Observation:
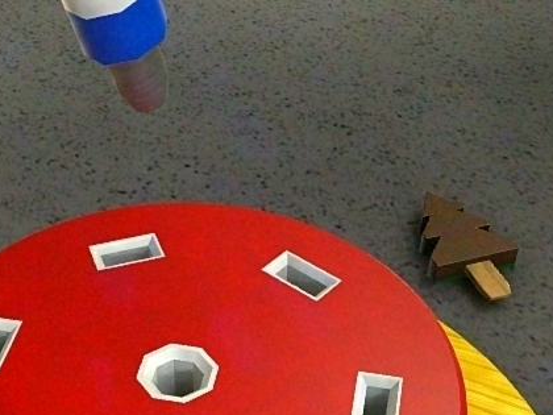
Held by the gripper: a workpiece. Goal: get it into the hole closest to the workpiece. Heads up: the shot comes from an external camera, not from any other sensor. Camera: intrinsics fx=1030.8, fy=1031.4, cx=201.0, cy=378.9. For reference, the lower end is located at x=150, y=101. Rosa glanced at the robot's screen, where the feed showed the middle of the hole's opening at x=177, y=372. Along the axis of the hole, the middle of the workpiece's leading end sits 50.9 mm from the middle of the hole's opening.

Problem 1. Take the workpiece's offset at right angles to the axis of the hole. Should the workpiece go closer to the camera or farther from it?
Closer
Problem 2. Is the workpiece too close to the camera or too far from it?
Too far
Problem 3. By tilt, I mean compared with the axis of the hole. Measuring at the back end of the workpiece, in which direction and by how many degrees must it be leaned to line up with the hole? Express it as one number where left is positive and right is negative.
-15°
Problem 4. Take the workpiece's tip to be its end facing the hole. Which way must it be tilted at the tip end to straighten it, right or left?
left
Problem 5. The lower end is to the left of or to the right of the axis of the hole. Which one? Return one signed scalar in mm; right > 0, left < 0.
-2.6
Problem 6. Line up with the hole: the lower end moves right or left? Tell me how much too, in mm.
2.6 mm right
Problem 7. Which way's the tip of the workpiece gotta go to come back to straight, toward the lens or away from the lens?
Toward
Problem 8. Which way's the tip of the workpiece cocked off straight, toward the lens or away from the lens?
Away
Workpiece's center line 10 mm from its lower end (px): x=129, y=45
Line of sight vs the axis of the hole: 44°
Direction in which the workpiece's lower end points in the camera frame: [0.27, 0.59, 0.76]
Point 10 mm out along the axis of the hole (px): x=176, y=332
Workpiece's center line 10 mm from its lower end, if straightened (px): x=147, y=39
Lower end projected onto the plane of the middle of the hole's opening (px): x=162, y=342
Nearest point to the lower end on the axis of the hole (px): x=169, y=130
